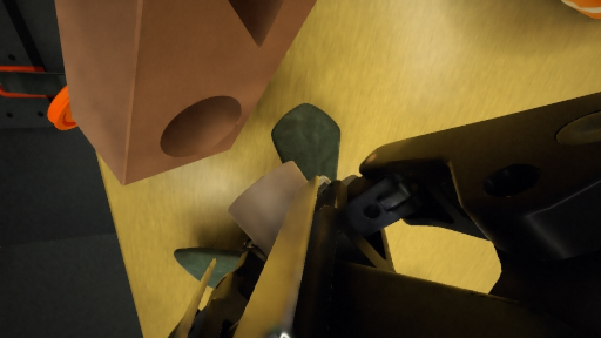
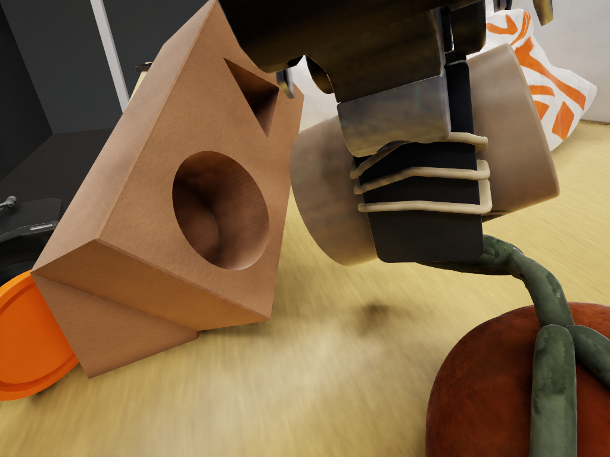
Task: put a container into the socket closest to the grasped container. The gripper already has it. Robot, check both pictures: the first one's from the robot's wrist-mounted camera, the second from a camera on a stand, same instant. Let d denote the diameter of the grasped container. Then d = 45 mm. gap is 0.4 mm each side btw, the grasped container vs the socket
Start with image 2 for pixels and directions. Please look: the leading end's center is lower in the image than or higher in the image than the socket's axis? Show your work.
Leading end at (335, 196), socket at (227, 209)
Gap along the axis ≈ 42.1 mm
Pushed straight in, it lands at (242, 230)
Its miss has a component of 25.1 px toward the bottom of the picture
Scale that way ≈ 2.66 px/mm
Offset = 25.1 / 2.66 = 9.4 mm
So: lower
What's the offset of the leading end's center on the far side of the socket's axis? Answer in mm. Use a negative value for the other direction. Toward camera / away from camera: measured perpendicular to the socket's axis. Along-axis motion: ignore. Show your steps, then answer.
Image 2: leading end at (335, 196), socket at (227, 209)
Image 1: leading end at (262, 186), socket at (205, 128)
Let g be the gap along the axis, d the offset away from image 2's camera, and s the offset downward in image 2
s ≈ 9.5 mm
In image 2 it looks 32.1 mm out along the axis: 0.72 g + 0.69 d - 0.04 s = 32.1
In image 1 it looks 4.2 mm across the axis (right is positive): 0.99 d + 0.13 s = 4.2
Solving: g = 42.2 mm, d = 3.0 mm
So: 3.0
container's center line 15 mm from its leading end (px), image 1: (279, 207)
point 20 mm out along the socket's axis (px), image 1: (228, 157)
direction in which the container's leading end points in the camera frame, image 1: [-0.63, -0.77, 0.11]
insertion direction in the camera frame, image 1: [-0.65, -0.76, 0.09]
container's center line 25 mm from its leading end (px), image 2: (411, 167)
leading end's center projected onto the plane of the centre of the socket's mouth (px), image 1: (216, 131)
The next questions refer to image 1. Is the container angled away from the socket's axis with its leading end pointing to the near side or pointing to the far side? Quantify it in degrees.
1° to the far side
